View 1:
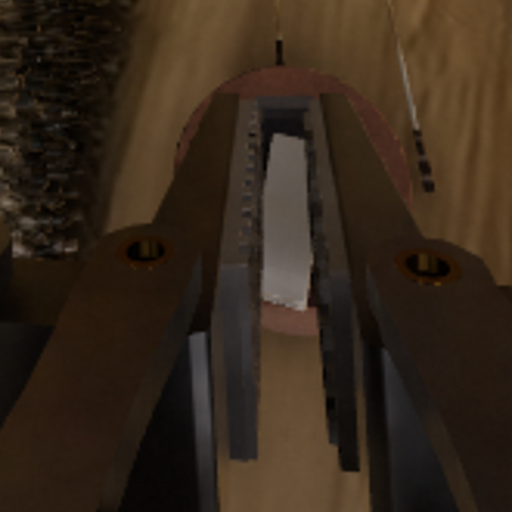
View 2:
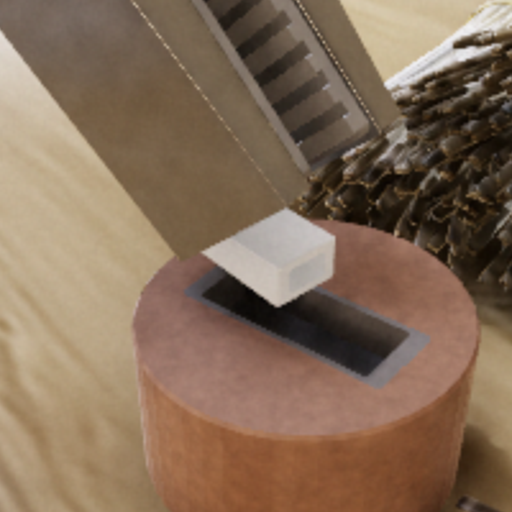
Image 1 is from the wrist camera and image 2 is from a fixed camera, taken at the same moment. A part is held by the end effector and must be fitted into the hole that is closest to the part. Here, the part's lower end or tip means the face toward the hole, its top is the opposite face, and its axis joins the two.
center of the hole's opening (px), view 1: (287, 175)
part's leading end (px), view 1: (289, 222)
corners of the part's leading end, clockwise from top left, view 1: (274, 144), (325, 156), (305, 312), (248, 295)
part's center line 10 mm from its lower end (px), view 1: (287, 206)
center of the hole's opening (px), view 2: (302, 314)
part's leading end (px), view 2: (240, 247)
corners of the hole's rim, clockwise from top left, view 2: (199, 295), (246, 259), (411, 333), (366, 377)
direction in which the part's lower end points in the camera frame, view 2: [0.10, 0.73, 0.68]
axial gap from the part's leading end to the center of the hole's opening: 6.6 mm
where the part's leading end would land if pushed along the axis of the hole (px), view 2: (241, 285)
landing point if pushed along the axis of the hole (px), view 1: (290, 232)
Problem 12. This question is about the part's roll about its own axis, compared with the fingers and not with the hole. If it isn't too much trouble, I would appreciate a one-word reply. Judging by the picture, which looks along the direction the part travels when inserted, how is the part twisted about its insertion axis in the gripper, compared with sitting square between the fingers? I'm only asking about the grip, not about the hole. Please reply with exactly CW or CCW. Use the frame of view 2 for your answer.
CW
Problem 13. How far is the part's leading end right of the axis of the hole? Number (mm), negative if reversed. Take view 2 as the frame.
-8.3
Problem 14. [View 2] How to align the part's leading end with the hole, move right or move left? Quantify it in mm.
right, 8.3 mm
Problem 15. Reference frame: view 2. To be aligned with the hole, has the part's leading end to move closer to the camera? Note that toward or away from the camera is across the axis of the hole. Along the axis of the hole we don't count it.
yes
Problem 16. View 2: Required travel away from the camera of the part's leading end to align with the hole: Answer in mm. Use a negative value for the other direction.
-6.4
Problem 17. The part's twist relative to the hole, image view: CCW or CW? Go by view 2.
CW
